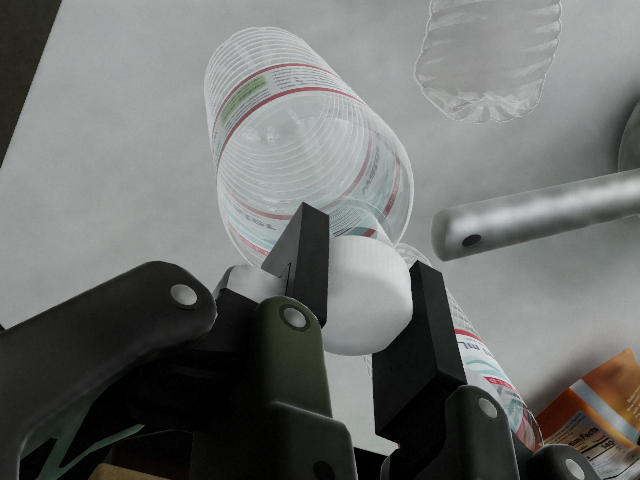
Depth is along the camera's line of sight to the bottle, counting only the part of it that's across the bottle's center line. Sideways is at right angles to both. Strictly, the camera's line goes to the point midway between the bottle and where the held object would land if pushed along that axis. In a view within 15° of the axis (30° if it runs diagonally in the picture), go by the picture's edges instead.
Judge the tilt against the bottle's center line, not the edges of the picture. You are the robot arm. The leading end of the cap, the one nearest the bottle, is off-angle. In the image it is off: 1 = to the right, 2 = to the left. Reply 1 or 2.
1
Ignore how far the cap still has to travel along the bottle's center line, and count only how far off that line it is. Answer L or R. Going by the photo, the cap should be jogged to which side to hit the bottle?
R
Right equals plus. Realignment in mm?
1.7 mm
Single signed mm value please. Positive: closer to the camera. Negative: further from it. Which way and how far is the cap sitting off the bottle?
4.0
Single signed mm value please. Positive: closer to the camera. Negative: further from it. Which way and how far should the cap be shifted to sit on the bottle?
-4.0
